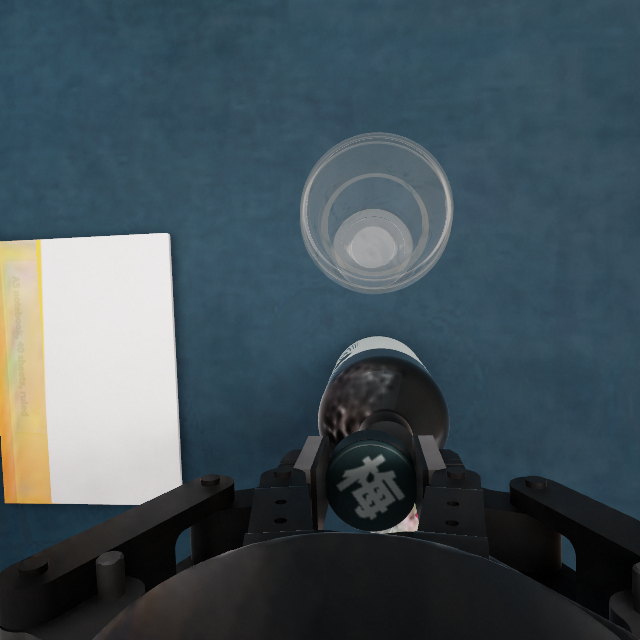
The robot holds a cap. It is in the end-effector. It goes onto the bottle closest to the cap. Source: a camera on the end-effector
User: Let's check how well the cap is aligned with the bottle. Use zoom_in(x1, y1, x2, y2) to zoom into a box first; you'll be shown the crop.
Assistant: zoom_in(300, 350, 490, 540)
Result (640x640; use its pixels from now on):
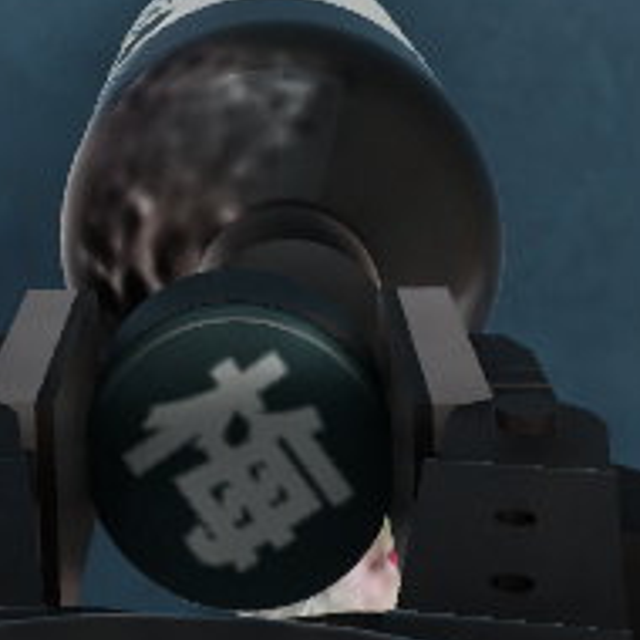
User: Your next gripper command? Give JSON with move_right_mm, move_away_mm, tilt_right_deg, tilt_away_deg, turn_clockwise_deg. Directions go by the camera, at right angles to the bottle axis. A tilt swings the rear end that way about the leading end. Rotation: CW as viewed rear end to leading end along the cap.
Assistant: {"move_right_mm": 6.2, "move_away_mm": 2.3, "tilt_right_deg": 1, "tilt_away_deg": 1, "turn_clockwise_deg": 0}
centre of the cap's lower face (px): (239, 410)
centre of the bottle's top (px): (291, 338)
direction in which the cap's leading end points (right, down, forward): [0.10, -0.03, 0.99]
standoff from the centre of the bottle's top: 33 mm
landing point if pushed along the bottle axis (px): (238, 321)
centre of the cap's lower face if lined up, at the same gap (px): (302, 430)
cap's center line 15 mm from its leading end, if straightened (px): (240, 463)
